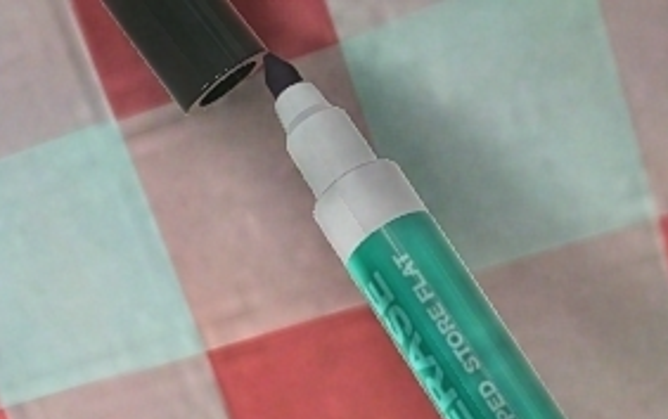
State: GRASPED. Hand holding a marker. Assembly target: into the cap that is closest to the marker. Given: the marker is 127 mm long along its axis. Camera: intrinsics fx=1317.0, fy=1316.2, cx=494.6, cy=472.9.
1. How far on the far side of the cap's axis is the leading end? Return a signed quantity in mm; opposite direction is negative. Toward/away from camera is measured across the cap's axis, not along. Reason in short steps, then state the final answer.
Leading end at [266, 55], cap at [227, 84]
Gap along the axis ≈ 0.9 mm
Pushed straight in, it lands at [263, 50]
Its miss has a component of 4.7 px to the near side
Scale that way ≈ 1.16 px/mm
Offset = 4.7 / 1.16 = 4.1 mm
=> -4.1

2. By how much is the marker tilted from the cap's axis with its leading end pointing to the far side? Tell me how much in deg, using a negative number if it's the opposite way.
21
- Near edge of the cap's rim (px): [223, 79]
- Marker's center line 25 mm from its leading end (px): [350, 183]
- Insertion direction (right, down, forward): [-0.60, -0.78, -0.18]
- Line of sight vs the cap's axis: 80 deg
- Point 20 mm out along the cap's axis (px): [308, 188]
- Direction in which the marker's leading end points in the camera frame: [-0.53, -0.83, 0.18]
